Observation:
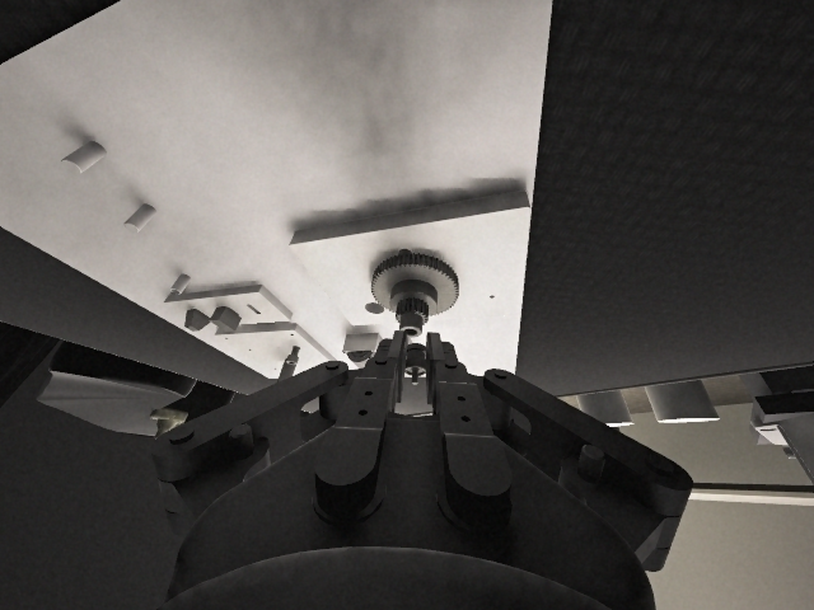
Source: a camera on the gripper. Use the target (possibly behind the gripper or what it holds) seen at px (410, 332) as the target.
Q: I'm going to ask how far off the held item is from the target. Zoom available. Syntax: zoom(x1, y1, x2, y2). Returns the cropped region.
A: zoom(340, 300, 470, 430)
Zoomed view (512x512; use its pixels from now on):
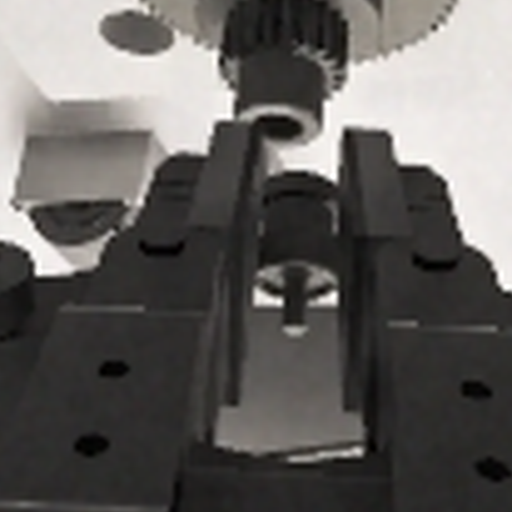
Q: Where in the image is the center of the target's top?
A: [277, 127]
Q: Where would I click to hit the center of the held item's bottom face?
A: [300, 193]
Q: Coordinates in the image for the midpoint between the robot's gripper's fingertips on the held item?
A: [299, 210]
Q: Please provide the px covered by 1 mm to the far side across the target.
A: 3.0
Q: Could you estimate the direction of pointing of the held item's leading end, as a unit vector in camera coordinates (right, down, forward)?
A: [0.07, -0.77, 0.63]
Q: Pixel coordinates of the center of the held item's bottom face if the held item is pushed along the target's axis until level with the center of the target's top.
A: [307, 101]
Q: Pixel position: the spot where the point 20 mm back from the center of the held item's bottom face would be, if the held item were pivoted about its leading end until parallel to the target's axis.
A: [290, 323]
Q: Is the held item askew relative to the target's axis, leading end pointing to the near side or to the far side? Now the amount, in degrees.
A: far side, 4.8 deg
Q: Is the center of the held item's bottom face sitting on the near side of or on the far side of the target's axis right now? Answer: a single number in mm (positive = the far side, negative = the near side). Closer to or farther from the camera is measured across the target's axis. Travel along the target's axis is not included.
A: -9.5
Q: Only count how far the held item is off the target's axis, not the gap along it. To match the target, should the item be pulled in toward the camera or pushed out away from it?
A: Pushed out
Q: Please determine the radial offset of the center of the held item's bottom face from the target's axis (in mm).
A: 10.5 mm
